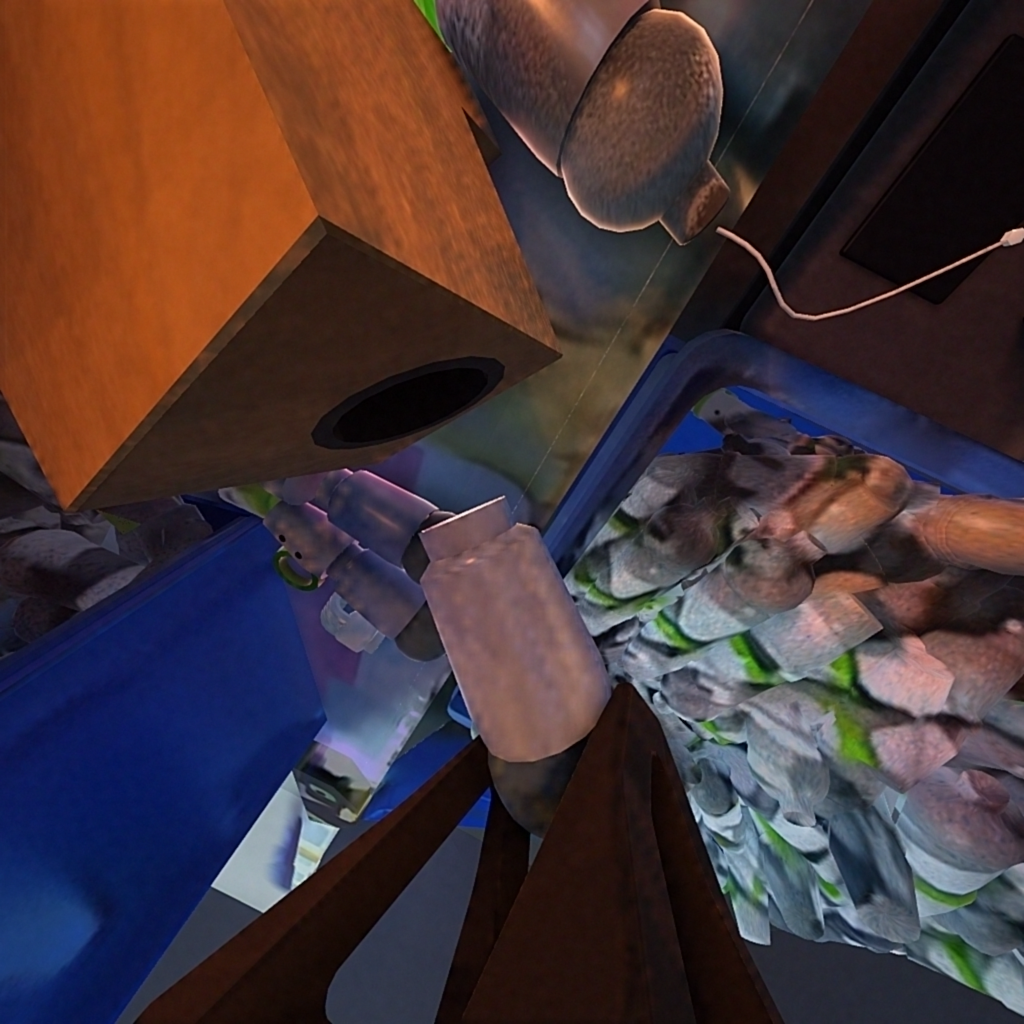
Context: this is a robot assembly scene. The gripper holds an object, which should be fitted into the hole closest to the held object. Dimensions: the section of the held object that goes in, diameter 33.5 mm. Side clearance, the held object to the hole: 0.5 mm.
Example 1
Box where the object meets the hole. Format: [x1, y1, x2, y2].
[150, 250, 760, 860]
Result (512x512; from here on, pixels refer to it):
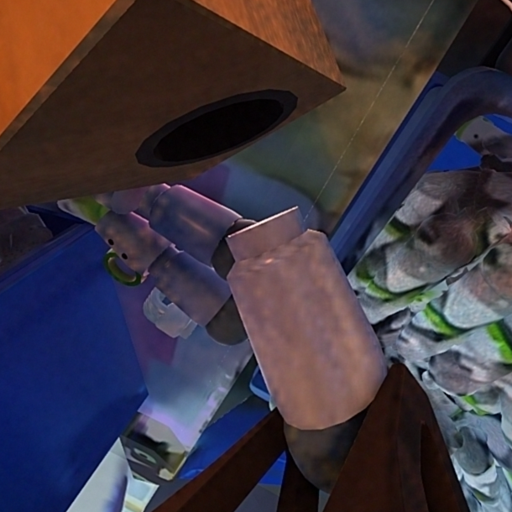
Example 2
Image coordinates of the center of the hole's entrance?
(222, 133)
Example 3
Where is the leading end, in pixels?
(262, 221)
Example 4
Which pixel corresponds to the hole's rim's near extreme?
(211, 110)
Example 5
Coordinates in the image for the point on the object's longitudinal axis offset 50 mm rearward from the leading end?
(330, 378)
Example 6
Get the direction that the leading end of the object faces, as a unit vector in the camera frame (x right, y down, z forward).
[-0.39, -0.92, -0.07]
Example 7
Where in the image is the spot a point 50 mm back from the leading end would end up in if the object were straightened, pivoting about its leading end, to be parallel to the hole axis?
(331, 378)
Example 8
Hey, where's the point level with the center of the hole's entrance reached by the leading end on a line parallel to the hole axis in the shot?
(225, 139)
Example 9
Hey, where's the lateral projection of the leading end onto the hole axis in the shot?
(261, 222)
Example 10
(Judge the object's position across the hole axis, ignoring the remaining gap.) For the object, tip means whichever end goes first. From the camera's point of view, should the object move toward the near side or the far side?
Toward the near side.
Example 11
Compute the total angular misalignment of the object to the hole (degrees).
0°
